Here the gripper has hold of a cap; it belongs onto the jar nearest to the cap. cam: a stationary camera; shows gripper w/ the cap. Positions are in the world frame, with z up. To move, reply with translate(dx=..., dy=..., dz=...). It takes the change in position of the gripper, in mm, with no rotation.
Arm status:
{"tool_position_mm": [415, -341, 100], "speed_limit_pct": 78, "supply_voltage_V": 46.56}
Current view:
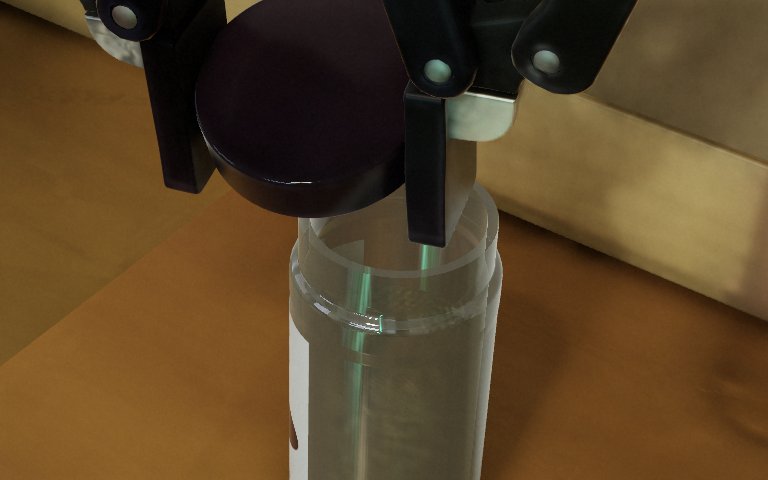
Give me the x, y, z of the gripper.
[415, -341, 100]
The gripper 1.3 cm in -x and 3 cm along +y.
translate(dx=-13, dy=30, dz=0)
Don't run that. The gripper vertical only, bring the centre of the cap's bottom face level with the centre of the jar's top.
translate(dx=0, dy=0, dz=-18)
